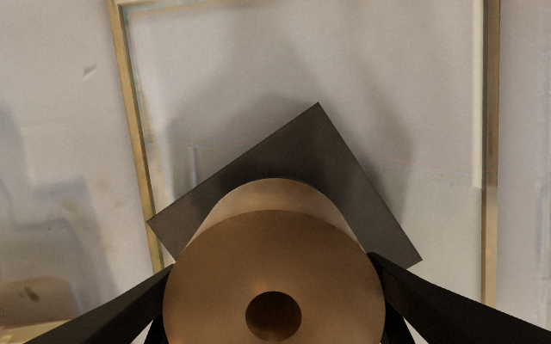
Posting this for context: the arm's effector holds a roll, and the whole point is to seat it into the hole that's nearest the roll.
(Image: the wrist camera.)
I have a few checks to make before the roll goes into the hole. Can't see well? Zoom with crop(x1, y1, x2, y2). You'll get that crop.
crop(180, 104, 420, 344)
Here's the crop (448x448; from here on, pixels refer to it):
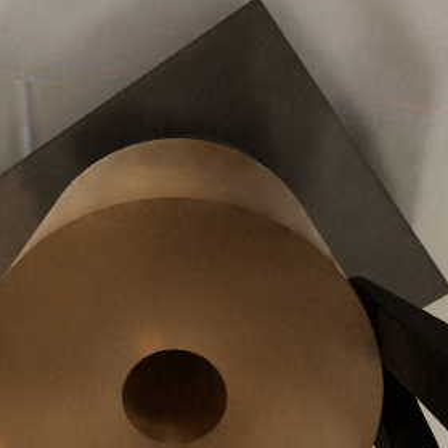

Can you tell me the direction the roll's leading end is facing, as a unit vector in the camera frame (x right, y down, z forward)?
[0.01, -0.17, 0.98]

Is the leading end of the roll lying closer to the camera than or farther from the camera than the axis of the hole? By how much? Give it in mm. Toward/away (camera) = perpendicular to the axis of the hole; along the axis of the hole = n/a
4 mm closer

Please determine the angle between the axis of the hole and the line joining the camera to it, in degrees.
22

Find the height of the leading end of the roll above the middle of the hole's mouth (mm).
23

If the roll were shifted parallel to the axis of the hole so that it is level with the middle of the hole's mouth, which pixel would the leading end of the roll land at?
[184, 242]

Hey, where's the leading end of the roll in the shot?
[177, 276]

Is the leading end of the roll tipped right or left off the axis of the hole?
Left

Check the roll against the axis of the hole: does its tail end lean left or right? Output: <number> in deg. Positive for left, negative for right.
-4

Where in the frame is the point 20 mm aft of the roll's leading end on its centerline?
[176, 316]

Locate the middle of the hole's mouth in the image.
[182, 255]
